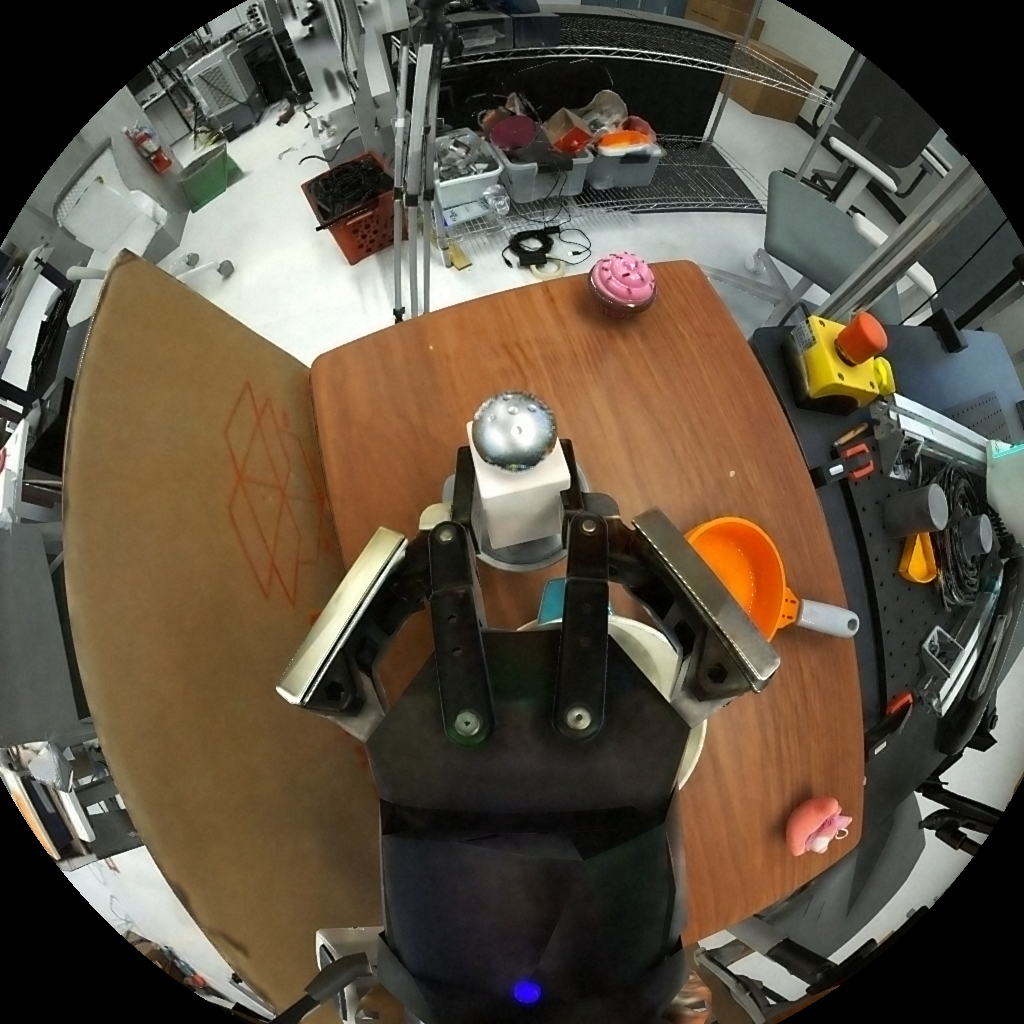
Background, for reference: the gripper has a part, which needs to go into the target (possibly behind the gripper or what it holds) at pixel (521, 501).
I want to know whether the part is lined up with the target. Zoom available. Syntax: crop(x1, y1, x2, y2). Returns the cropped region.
crop(360, 380, 660, 680)
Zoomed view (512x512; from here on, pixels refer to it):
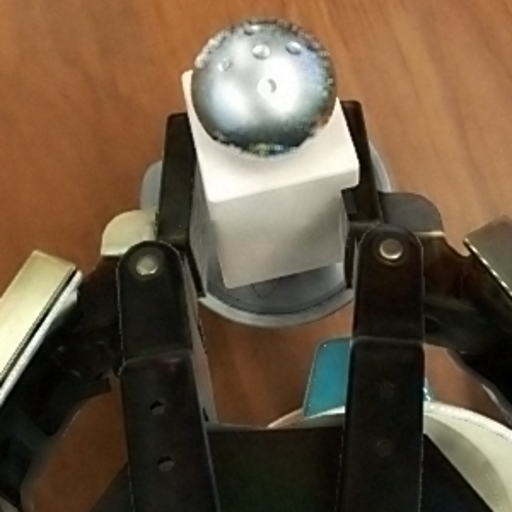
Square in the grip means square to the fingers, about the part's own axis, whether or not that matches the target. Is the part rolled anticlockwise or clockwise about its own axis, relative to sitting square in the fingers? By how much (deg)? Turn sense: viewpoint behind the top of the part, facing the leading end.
Anticlockwise, 10°
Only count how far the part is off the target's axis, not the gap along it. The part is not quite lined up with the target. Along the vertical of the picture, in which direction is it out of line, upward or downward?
Downward
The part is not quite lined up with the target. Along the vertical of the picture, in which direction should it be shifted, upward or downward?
Upward
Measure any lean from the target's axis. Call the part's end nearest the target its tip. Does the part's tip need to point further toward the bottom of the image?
No
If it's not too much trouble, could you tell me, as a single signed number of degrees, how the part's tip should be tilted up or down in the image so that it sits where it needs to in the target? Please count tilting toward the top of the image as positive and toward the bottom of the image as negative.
+9°
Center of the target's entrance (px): (275, 207)
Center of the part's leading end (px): (276, 213)
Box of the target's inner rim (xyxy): [169, 106, 382, 313]
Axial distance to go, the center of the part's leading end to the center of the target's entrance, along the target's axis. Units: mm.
Hard to tell when looking along the axis: probably 0 to 20 mm. A look from the side would settle it.
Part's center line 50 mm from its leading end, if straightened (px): (276, 166)
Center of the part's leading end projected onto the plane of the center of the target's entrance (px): (276, 216)
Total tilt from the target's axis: 9°
